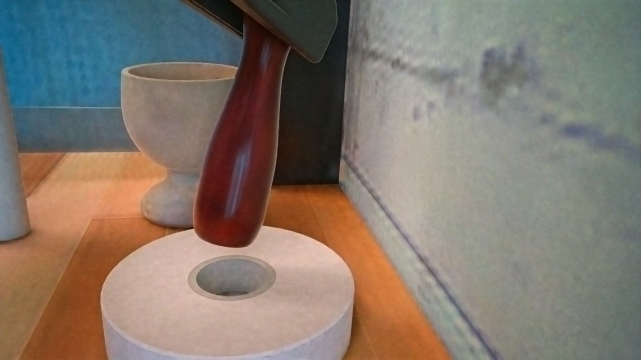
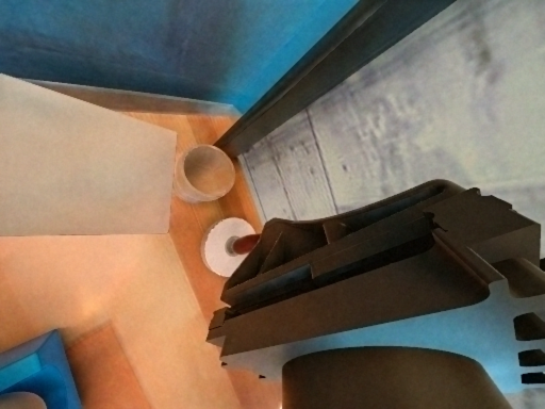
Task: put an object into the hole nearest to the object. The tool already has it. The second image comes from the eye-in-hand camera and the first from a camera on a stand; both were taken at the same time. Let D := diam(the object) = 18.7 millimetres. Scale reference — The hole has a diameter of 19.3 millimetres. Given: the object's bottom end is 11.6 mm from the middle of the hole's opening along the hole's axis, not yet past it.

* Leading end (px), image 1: (223,237)
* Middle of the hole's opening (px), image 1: (232,276)
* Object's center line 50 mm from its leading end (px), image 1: (265,49)
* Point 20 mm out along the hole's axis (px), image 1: (231,209)
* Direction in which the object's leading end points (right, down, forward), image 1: [-0.24, 0.96, 0.15]
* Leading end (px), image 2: (237,247)
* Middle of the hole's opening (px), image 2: (234,246)
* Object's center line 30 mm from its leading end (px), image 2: (255,241)
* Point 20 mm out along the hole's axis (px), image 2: (243,247)
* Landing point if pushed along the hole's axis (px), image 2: (232,246)
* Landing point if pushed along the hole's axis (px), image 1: (224,275)
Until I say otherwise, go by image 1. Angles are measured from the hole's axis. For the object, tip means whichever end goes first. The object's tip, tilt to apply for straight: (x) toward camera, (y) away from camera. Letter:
y
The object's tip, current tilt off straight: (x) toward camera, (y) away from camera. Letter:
x
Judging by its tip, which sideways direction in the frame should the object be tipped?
Right
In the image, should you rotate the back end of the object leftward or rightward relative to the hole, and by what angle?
Leftward, 13°
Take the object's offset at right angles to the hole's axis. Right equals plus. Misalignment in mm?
-2.1 mm
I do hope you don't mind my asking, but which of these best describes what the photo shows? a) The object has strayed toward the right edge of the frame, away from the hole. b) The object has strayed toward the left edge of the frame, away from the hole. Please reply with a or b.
b
